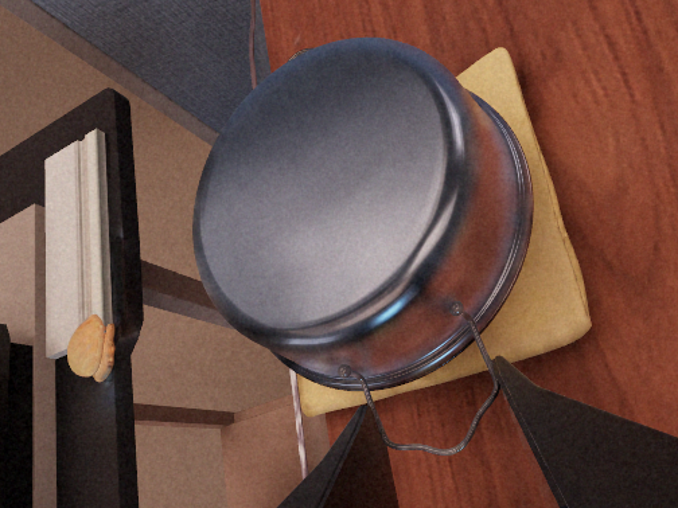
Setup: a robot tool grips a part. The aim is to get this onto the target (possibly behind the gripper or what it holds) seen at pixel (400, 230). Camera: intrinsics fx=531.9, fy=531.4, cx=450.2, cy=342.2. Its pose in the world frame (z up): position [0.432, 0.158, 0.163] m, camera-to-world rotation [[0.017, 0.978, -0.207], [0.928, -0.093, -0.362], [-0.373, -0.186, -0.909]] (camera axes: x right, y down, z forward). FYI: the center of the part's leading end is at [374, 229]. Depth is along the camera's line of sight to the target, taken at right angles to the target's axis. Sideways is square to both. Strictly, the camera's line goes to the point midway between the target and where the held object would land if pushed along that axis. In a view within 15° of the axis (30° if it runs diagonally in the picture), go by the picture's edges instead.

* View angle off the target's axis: 36°

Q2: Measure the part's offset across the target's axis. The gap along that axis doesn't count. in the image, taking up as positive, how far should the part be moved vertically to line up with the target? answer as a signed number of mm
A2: +5 mm

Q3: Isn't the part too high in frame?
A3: No

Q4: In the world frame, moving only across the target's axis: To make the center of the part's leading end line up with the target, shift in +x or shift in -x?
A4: -x
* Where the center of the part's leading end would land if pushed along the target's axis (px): [403, 251]

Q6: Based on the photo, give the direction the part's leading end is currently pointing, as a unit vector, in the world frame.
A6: [0.01, 0.00, -1.00]

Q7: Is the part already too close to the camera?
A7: Yes

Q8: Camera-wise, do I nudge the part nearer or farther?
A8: farther

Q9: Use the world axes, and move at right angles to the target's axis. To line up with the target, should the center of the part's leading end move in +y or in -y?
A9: -y

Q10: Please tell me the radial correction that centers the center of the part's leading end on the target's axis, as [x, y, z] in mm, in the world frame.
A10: [-7.8, -1.3, 0.0]
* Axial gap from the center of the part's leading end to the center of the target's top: 20 mm
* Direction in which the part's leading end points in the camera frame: [0.37, 0.20, 0.91]
